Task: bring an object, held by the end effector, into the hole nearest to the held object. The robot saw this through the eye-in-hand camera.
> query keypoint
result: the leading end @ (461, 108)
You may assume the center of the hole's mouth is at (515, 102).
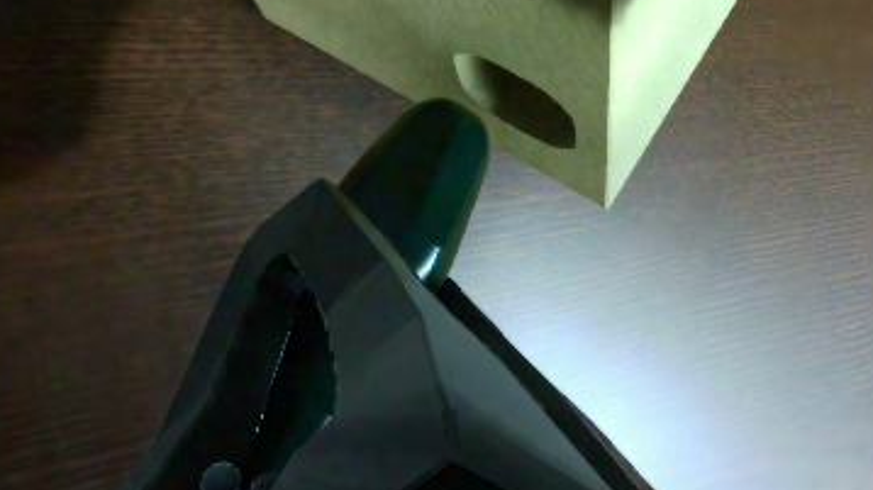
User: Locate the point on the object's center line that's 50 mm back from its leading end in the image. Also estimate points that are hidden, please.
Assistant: (289, 412)

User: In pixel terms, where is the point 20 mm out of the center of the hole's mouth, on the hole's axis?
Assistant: (438, 215)

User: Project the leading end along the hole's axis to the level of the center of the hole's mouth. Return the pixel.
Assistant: (471, 93)

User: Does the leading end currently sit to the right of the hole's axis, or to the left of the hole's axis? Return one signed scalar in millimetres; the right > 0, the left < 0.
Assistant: -6.1

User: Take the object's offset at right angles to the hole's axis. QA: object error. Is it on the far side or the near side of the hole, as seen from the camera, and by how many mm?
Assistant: Far side, 8.3 mm

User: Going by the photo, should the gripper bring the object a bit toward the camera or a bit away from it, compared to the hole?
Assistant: A bit toward the camera, 8.3 mm.

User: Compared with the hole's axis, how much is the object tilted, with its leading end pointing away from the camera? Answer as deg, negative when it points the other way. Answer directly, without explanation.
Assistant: 5

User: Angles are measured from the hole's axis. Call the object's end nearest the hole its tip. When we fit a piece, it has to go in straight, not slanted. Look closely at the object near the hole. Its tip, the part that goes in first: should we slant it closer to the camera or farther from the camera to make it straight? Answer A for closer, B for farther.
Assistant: A

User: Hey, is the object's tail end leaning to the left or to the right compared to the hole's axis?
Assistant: Right
